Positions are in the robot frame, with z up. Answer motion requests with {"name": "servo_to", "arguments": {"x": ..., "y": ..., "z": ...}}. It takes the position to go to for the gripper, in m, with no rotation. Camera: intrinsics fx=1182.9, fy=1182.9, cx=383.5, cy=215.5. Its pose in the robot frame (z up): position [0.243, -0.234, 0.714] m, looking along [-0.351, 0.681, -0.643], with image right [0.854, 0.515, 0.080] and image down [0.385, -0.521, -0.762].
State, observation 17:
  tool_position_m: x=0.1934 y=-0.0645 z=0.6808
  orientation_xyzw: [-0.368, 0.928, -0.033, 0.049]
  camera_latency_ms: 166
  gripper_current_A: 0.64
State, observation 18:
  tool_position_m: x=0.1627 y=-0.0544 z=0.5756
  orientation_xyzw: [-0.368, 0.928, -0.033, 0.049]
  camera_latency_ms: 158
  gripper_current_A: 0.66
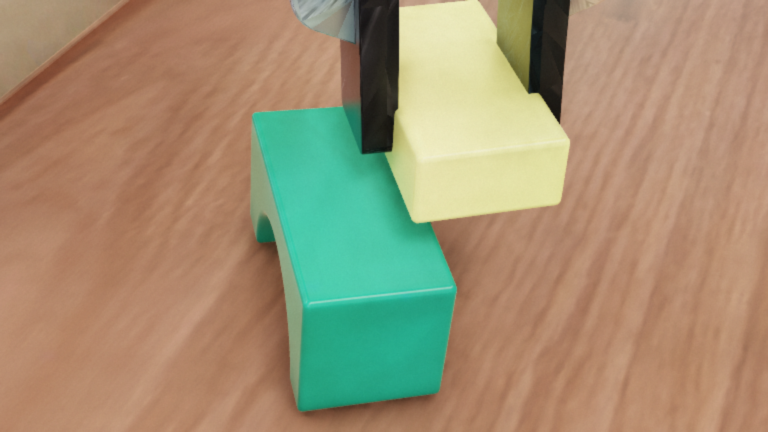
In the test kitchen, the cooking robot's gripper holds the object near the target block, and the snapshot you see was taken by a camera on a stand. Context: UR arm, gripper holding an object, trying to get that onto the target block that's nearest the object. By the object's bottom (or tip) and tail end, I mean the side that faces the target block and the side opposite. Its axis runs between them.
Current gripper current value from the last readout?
0.66 A
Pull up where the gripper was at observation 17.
x=0.1934 y=-0.0645 z=0.6808
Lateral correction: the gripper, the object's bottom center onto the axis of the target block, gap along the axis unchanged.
{"name": "servo_to", "arguments": {"x": 0.1532, "y": -0.0771, "z": 0.5756}}
